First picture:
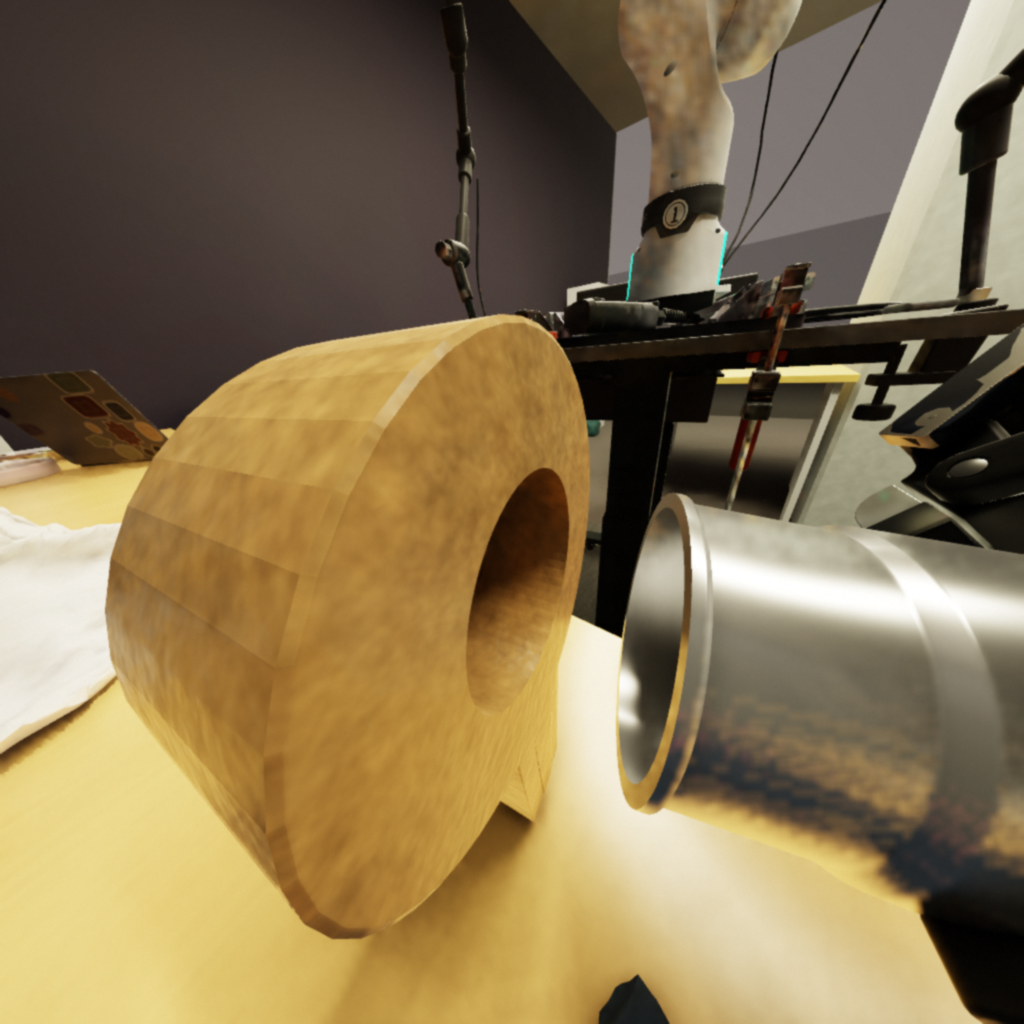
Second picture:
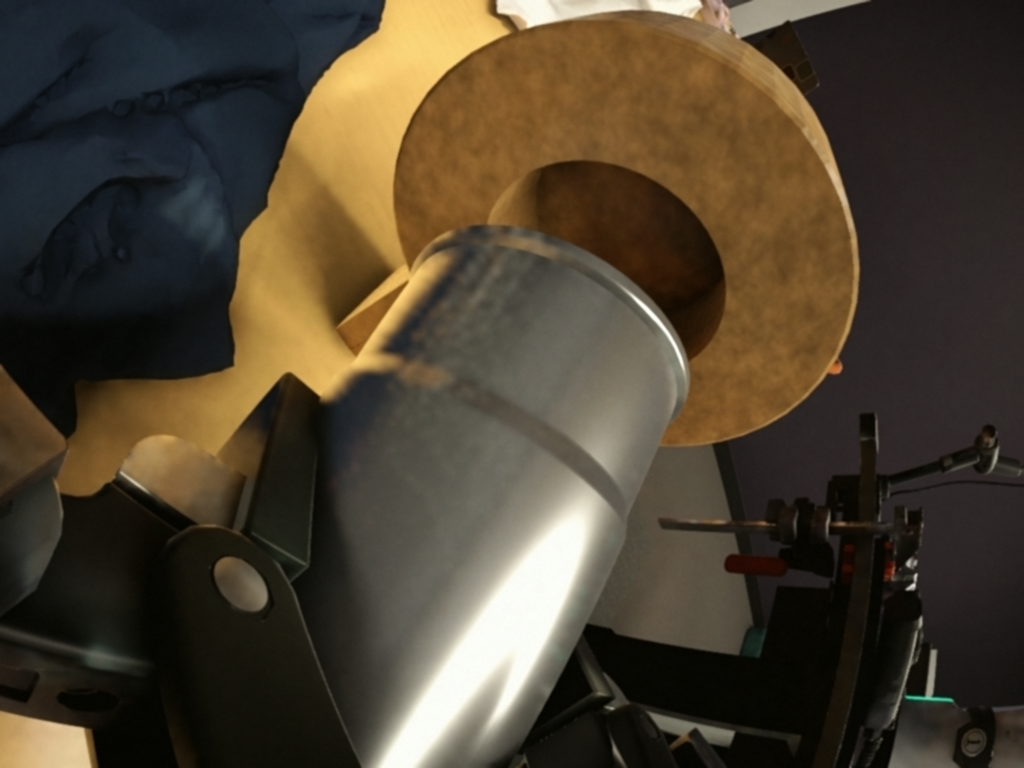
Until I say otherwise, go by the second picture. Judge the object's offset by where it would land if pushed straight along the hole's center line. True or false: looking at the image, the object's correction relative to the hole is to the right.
True
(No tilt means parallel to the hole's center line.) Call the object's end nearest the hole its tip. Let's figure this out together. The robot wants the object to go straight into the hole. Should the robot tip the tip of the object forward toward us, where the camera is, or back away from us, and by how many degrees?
Back away from us, 9 degrees.
